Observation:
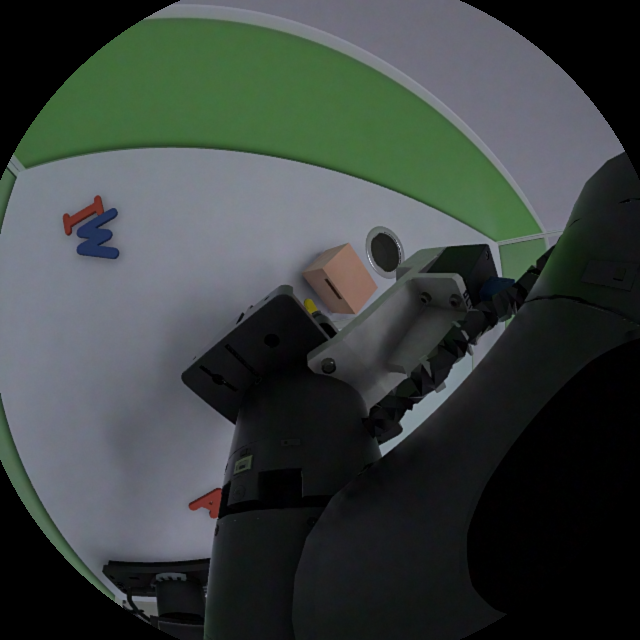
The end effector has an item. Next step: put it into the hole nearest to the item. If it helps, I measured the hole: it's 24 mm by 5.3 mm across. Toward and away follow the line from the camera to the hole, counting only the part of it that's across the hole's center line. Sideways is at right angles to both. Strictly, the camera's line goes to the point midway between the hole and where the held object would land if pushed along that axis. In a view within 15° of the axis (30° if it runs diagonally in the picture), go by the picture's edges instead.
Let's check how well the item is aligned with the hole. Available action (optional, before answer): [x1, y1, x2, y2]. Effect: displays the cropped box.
[270, 240, 370, 340]
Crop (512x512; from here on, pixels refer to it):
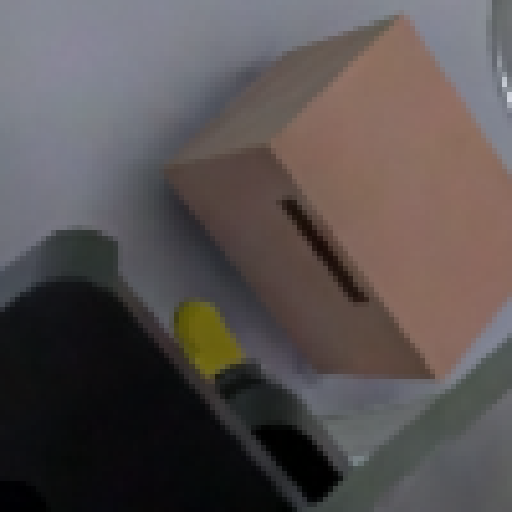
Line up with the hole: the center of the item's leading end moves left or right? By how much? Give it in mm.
0.8 mm right
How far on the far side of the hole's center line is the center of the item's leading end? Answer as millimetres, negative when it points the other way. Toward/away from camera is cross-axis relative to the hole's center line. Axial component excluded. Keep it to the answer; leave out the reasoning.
0.5
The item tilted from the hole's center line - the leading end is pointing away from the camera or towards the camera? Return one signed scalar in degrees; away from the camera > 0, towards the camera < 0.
0.0
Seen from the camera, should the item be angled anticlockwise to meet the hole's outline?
Yes
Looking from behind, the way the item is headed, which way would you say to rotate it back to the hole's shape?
Counterclockwise.
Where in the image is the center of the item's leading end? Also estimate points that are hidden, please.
(233, 342)
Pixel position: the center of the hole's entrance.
(324, 251)
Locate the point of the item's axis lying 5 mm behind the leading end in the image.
(213, 363)
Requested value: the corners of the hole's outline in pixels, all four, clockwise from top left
(276, 199), (293, 196), (371, 303), (353, 304)
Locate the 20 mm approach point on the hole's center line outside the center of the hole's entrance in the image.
(251, 330)
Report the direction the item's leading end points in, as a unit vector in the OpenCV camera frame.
[0.63, -0.70, 0.35]
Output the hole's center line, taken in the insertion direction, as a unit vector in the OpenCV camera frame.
[0.62, -0.70, 0.34]
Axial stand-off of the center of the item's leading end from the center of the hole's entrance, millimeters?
23.7 mm
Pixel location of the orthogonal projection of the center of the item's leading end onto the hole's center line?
(237, 345)
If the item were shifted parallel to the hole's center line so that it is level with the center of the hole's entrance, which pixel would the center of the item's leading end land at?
(319, 249)
